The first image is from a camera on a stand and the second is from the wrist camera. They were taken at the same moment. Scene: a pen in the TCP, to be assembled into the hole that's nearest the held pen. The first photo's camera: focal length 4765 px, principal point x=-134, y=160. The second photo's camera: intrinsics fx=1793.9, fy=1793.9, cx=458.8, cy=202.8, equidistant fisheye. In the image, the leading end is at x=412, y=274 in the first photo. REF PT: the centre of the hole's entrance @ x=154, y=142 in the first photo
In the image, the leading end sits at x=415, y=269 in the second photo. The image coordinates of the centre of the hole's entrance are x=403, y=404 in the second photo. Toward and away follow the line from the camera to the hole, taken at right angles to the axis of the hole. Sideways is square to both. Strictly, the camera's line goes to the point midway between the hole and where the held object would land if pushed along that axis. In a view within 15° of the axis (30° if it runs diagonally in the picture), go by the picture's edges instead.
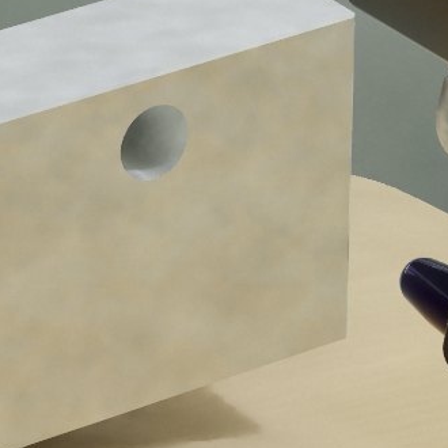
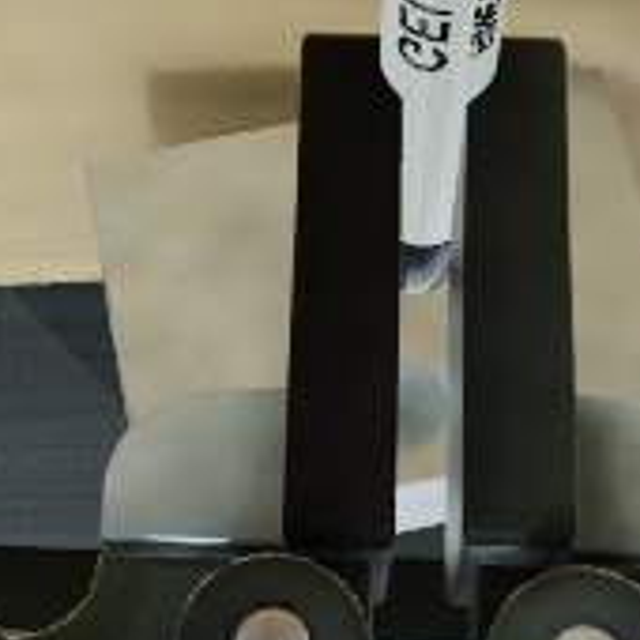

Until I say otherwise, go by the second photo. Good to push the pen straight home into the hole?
Not yet. Move the pen 4.9 mm away from the camera. Then push it straight in.
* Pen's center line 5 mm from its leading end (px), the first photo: x=437, y=291
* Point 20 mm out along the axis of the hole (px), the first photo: x=243, y=203
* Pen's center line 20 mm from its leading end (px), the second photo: x=427, y=172
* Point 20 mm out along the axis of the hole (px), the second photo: x=408, y=346
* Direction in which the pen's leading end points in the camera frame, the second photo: [-0.07, 0.42, 0.91]
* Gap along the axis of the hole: 53.5 mm
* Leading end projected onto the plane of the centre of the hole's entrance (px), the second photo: x=400, y=444
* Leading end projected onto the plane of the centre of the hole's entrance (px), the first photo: x=163, y=107

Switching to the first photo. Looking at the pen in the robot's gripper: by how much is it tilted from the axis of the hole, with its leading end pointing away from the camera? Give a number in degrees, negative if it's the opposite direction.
1
